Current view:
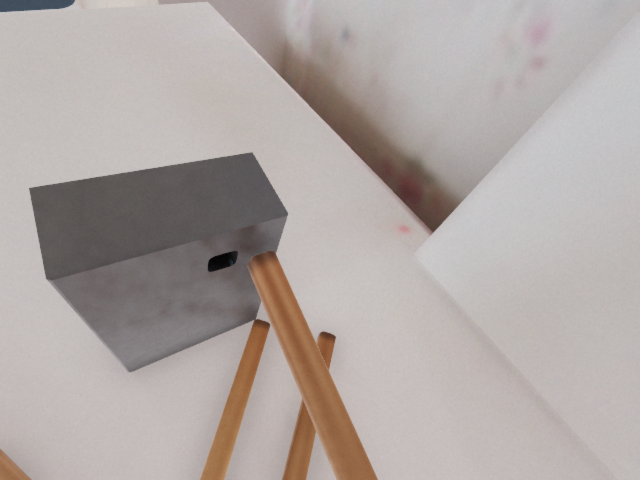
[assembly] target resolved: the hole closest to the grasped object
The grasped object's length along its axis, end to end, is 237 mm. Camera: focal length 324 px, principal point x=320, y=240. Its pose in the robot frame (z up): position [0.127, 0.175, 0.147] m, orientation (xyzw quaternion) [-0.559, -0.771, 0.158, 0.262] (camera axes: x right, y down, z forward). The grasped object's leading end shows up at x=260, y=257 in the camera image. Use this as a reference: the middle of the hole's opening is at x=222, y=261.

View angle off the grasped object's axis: 73°
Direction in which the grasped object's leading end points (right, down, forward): [-0.43, -0.86, 0.26]
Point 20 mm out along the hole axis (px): x=252, y=326
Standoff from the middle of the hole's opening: 3.4 mm
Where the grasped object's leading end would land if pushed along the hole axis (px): x=255, y=247
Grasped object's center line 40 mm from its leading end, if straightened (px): x=330, y=396
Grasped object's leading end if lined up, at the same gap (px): x=227, y=271
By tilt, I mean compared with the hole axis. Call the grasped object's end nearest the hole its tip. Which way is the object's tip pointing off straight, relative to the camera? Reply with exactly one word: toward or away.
toward
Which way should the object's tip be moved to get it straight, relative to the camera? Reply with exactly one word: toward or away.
away
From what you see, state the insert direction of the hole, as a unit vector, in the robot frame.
[-0.72, -0.69, 0.00]
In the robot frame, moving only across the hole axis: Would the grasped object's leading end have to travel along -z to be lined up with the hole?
Yes
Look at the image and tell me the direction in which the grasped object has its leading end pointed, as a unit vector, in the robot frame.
[-0.72, -0.67, 0.15]
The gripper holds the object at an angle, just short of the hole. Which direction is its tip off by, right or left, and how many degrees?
Right, 3 degrees
